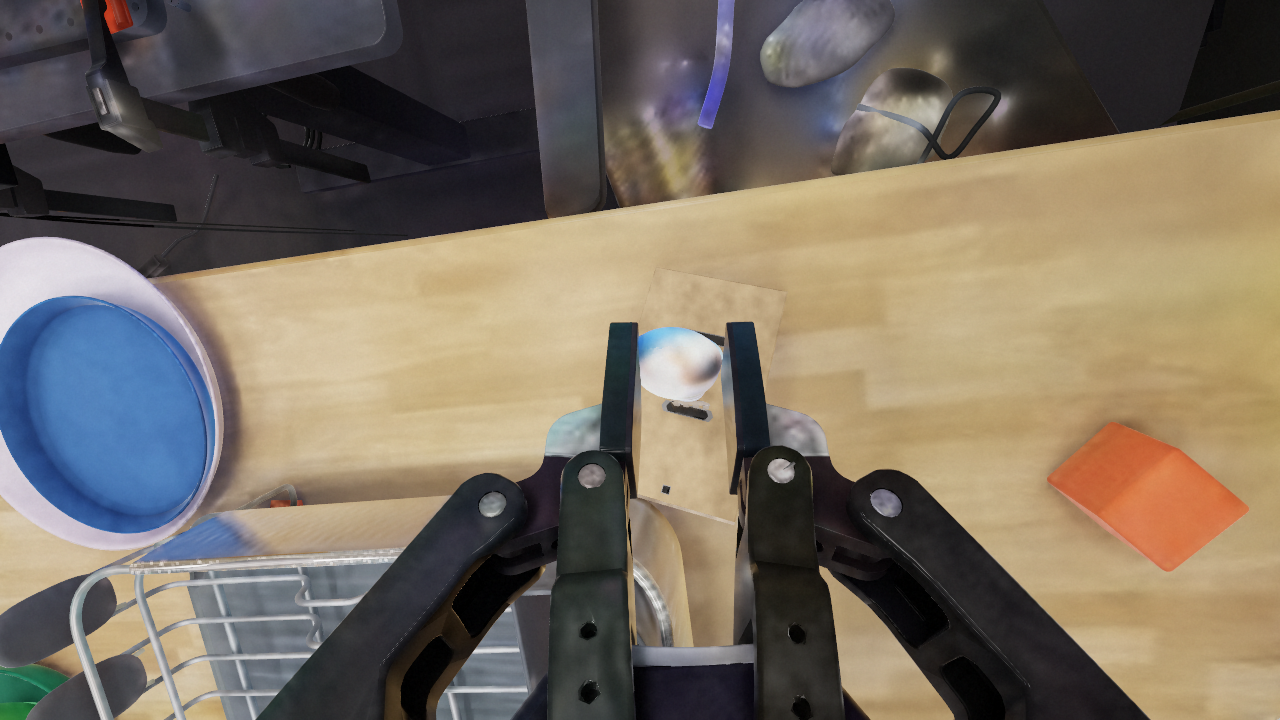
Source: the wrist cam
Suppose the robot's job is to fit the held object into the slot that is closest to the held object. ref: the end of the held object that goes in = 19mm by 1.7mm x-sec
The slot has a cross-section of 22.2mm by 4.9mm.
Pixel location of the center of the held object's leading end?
[691, 406]
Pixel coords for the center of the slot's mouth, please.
[687, 410]
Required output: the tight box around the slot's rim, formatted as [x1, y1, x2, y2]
[666, 402, 708, 419]
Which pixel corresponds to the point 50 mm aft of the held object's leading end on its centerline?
[687, 394]
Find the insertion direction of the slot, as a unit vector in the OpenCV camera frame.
[0.15, 0.32, 0.94]
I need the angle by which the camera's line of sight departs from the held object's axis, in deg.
6°
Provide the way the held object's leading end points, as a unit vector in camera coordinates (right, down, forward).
[0.12, 0.18, 0.98]
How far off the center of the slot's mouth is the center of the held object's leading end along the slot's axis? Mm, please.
Hard to tell when looking along the axis: roughly 0 to 23 mm. A look from the side would help.
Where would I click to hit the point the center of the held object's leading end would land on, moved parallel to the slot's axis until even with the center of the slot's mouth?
[692, 410]
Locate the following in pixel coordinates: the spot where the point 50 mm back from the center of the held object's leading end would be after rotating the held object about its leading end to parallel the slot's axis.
[683, 377]
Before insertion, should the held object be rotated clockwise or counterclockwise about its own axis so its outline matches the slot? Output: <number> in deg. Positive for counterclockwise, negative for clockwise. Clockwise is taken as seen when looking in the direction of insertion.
-8
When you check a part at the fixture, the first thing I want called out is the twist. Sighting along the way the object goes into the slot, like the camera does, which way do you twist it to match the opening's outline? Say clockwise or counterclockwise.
clockwise
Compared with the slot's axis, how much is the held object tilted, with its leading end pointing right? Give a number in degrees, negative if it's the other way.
-2
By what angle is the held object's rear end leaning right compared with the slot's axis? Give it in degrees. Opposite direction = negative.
2
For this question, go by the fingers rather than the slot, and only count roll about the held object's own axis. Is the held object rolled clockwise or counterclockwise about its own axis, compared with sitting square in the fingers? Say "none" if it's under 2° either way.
clockwise
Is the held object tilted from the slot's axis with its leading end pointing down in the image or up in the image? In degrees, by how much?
up, 8°
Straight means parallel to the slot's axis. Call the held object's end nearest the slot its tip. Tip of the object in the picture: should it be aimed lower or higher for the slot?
lower
